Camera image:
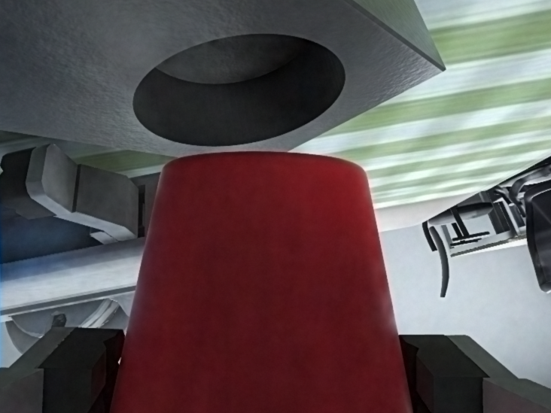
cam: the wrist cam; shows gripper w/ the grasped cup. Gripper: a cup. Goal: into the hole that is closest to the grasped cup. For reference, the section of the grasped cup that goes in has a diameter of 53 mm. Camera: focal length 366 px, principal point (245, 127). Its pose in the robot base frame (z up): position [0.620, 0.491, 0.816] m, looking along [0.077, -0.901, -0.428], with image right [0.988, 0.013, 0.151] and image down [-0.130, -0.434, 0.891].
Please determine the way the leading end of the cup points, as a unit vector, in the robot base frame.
[0.17, 0.19, -0.97]
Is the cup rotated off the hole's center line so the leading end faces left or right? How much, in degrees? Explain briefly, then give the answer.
Leading end at (262, 168)
30 mm back along its center line: (261, 304)
If it were straight, that would be at (287, 306)
The difference has a component of 26.5 px left
At about 4.72 px/mm, that's 26.5 / 4.72 = 5.6 mm
Its tail end leans asin(5.6 / 30) = 11° that way, so its leading end points right
Answer: 11 deg right
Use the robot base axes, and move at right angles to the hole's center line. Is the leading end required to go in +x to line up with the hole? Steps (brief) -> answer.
Move right ≈ -2.4 mm, along [0.99, 0.10, 0.00]
Move away from the camera ≈ -0.2 mm, along [0.10, -0.99, 0.00]
x: -2.4 × 0.99 + -0.2 × 0.1 = -2.4 mm
Answer: No
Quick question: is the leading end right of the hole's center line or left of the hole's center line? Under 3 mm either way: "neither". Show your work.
Leading end at (262, 168), hole at (241, 103)
Gap along the axis ≈ 18.4 mm
Pushed straight in, it lands at (250, 102)
Its miss has a component of 9.2 px right
Scale that way ≈ 3.83 px/mm
Offset = 9.2 / 3.83 = 2.4 mm
Answer: neither
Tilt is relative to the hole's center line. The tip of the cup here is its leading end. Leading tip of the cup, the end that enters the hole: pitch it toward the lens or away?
Away
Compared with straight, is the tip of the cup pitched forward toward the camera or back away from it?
The tip is pitched forward toward the camera.
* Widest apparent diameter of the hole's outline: 215 px
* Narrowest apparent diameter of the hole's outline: 108 px
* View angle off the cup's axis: 81 deg
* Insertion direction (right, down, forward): [-0.15, -0.89, 0.43]
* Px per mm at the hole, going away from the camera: 1.9
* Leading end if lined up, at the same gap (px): (252, 170)
